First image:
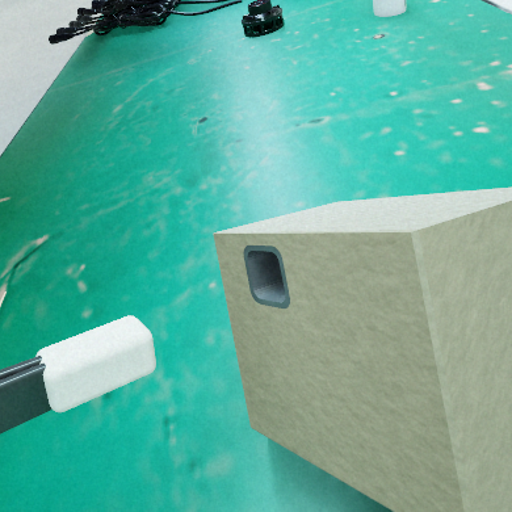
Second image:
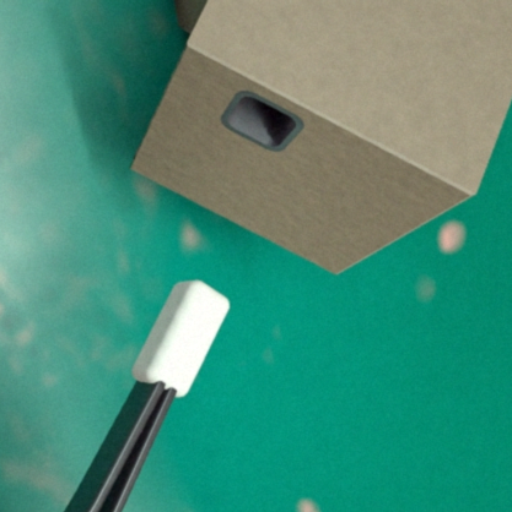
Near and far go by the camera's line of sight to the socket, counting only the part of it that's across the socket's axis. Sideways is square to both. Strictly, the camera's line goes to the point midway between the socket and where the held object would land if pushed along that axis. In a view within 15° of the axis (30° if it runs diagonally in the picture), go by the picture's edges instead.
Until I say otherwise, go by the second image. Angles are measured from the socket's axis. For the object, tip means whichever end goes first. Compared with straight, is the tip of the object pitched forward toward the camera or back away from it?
The tip is pitched forward toward the camera.
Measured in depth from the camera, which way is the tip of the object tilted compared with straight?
Toward the camera
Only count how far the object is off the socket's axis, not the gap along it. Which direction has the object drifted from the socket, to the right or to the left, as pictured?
It has drifted to the right.
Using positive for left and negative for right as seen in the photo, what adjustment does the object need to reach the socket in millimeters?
+3.2 mm
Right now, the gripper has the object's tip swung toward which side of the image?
Right
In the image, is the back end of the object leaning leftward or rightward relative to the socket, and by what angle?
Leftward, 2°
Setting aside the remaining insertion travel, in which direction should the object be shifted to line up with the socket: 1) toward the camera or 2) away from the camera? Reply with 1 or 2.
1
